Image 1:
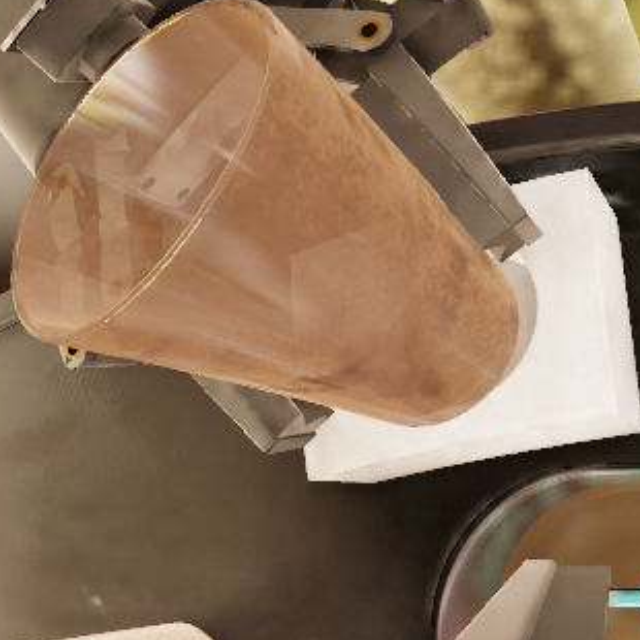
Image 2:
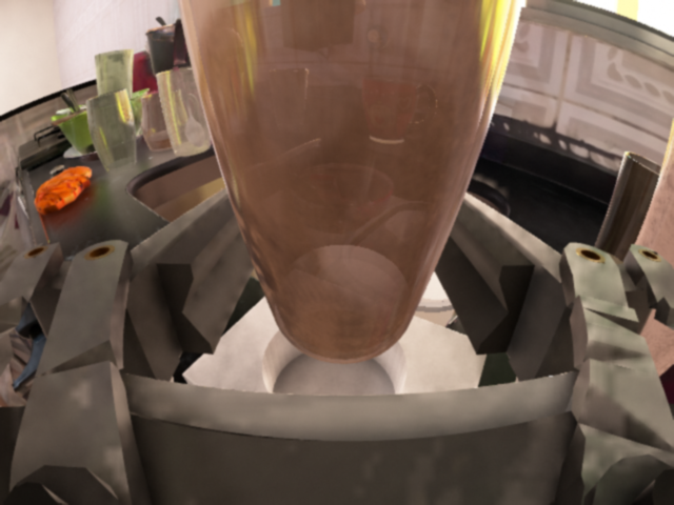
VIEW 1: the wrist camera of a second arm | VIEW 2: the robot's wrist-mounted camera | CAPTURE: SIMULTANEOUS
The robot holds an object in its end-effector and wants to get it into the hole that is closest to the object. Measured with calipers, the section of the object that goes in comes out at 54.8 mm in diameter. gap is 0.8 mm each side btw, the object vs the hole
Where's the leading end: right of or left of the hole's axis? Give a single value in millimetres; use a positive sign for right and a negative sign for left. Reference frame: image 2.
2.3
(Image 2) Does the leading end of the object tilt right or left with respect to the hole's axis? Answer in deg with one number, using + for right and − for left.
1
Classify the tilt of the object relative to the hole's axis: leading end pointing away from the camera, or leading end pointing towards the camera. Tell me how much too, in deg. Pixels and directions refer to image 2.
Away, 9°
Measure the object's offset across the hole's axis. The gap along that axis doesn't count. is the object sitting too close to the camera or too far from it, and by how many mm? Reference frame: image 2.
too far from the camera, 12.9 mm
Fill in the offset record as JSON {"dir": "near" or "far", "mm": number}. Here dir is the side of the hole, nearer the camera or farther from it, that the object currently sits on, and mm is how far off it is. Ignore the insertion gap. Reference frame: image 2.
{"dir": "far", "mm": 12.9}
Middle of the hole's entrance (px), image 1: (447, 318)
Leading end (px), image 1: (436, 340)
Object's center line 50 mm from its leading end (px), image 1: (328, 273)
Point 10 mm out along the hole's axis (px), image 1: (434, 310)
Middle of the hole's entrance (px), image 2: (334, 361)
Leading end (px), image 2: (342, 303)
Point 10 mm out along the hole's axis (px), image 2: (335, 346)
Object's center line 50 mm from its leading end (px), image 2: (346, 190)
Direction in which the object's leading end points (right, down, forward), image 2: [0.00, 0.70, 0.72]
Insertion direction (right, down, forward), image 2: [-0.02, 0.80, 0.59]
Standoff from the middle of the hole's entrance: 20.0 mm
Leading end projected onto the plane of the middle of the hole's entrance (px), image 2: (341, 336)
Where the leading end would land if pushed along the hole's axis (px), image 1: (464, 353)
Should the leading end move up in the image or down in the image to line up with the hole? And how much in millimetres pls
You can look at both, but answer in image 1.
Up, 11.8 mm
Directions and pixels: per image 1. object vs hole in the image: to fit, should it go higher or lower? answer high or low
high
